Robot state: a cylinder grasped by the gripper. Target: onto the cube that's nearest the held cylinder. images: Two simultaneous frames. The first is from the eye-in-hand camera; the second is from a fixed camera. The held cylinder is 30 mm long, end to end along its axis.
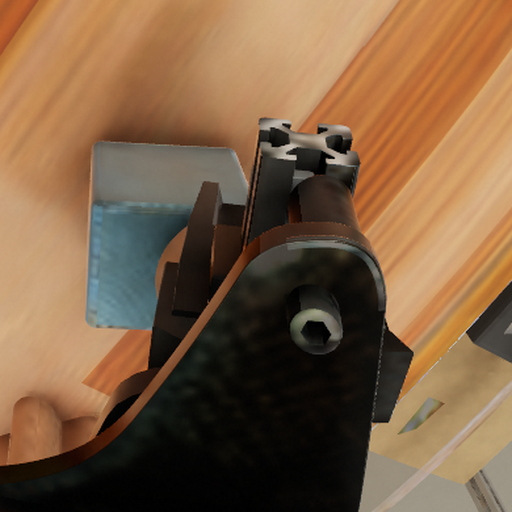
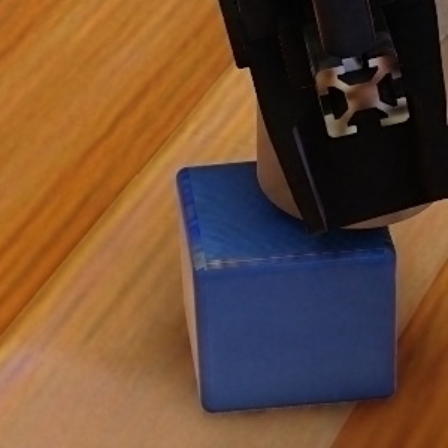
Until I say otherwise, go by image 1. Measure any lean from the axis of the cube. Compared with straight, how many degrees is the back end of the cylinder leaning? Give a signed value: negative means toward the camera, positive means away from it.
+2°
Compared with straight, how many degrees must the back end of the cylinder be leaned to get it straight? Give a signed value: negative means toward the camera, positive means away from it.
-2°
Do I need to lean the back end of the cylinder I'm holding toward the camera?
Yes.
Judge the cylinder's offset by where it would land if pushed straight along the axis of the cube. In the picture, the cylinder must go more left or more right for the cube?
More left
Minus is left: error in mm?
11.4 mm
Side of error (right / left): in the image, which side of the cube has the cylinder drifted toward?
Right
